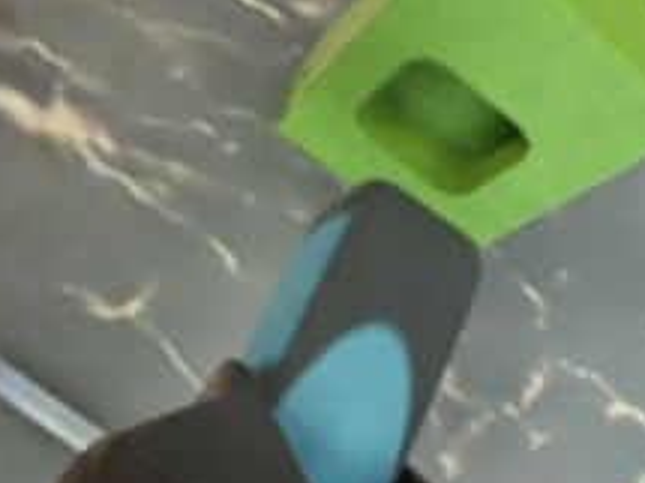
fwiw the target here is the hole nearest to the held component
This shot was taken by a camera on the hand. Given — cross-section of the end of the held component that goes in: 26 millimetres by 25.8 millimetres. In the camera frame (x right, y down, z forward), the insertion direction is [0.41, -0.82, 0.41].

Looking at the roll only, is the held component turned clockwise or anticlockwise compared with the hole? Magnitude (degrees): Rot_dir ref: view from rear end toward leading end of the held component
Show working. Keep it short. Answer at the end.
Across its leading end, its midline runs from [351, 185] to [457, 258]
Matched to the hole, that would run from [350, 185] to [458, 258]
So it's rolled about 0°
Answer: 0°

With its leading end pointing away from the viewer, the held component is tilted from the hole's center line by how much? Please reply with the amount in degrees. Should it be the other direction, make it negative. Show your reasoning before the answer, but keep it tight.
If it were straight, the held component would be seen about 54° from end-on
It's seen about 61° from end-on
Its rear end leans 61 - 54 = 7° away from the viewer, so its leading end points toward the viewer
Answer: -7

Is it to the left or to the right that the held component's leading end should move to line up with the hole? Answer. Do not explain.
left

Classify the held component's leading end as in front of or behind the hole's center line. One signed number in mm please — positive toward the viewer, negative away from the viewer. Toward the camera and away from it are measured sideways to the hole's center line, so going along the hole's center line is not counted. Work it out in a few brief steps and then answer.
Leading end at [405, 222], hole at [439, 131]
Gap along the axis ≈ 17.7 mm
Pushed straight in, it lands at [440, 152]
Its miss has a component of 18.3 px away from the viewer
Scale that way ≈ 3.69 px/mm
Offset = 18.3 / 3.69 = 5.0 mm
Answer: -5.0
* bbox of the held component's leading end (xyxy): [324, 164, 493, 272]
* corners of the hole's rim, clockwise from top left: [343, 118], [422, 45], [543, 147], [453, 204]
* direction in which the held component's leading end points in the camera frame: [0.41, -0.87, 0.29]
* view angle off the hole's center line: 47°
